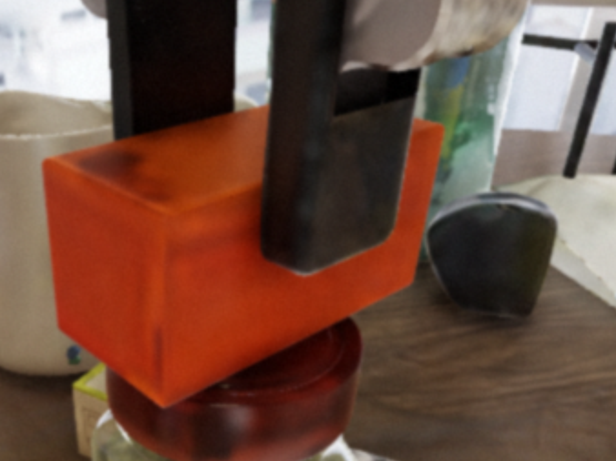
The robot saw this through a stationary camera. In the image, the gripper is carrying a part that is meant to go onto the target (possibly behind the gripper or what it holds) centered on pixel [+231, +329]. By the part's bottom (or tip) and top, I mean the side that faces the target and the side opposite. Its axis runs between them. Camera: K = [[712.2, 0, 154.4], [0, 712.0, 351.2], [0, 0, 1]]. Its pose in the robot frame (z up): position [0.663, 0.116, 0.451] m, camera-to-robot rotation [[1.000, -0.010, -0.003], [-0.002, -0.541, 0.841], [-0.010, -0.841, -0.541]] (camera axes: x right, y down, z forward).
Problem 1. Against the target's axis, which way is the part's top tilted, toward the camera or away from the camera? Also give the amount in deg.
Toward, 0.5°
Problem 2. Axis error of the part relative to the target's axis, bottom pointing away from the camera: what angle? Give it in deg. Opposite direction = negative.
0.5
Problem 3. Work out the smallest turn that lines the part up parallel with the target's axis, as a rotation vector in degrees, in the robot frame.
[-1, 0, 0]
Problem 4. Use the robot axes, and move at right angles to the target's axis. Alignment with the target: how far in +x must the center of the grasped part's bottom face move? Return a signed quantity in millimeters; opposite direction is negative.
-3
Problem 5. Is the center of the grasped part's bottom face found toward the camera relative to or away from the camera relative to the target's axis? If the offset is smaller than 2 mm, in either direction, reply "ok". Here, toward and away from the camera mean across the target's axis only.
Away
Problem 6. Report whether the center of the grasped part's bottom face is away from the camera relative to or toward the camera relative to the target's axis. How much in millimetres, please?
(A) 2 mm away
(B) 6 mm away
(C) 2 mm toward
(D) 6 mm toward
B
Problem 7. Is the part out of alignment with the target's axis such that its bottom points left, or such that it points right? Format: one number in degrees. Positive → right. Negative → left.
-0.1
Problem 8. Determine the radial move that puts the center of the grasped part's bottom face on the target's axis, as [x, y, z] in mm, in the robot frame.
[-2.5, -5.3, 0.0]
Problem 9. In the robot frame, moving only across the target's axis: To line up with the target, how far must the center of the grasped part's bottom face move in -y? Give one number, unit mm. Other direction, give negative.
5
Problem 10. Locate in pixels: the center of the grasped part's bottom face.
(243, 306)
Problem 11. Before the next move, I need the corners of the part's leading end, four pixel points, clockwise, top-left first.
(55, 330), (297, 236), (414, 285), (163, 412)
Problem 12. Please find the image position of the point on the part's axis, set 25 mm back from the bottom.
(253, 166)
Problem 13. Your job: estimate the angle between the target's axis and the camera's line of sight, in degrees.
59.2°
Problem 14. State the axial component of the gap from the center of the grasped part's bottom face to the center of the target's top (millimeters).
1 mm
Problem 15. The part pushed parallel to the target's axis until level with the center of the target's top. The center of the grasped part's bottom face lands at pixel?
(243, 313)
